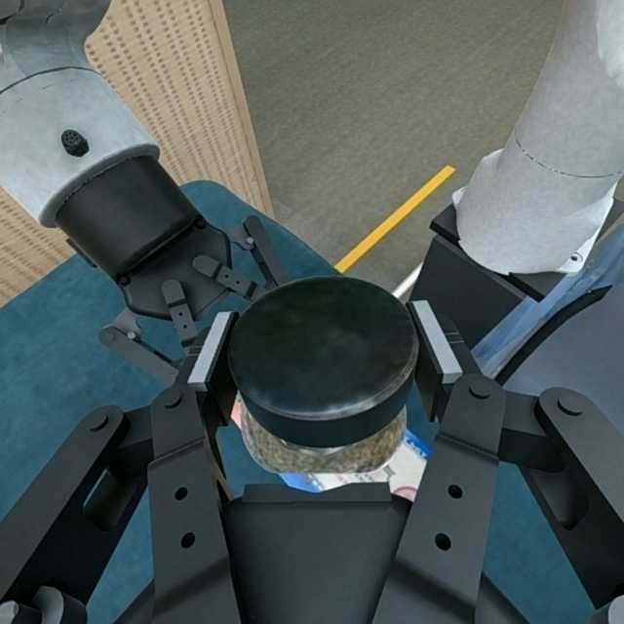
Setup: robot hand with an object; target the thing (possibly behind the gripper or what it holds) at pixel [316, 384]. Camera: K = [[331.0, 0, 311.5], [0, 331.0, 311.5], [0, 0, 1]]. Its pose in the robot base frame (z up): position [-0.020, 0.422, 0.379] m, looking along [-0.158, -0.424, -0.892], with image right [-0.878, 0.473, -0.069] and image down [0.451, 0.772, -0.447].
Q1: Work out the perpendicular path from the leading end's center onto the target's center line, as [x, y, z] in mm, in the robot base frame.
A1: [4.6, -1.1, 0.0]
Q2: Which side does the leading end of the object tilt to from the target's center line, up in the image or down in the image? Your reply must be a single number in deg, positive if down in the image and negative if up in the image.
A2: 21
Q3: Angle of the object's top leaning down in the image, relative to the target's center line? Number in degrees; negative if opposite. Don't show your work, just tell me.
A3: -21
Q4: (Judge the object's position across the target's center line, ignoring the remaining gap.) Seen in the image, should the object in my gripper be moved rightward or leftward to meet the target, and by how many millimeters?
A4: Leftward, 4.6 mm
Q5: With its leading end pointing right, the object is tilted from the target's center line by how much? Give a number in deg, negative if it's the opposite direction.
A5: 3
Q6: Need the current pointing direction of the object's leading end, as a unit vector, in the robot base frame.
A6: [0.13, 0.33, -0.93]
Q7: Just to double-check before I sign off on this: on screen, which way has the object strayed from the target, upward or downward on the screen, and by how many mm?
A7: Upward, 1.3 mm
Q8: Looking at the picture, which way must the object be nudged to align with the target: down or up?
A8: Down
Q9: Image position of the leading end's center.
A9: (325, 367)
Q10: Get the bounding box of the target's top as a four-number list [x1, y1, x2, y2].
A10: [251, 325, 382, 455]
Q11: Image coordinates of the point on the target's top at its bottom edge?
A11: (317, 456)
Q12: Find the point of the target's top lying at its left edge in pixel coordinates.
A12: (251, 385)
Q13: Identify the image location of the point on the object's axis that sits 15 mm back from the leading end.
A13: (321, 340)
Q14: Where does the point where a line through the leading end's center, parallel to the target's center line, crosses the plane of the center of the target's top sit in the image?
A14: (326, 381)
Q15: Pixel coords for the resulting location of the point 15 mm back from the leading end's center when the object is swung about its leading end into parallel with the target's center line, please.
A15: (323, 354)
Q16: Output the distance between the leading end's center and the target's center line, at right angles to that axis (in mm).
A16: 4.7
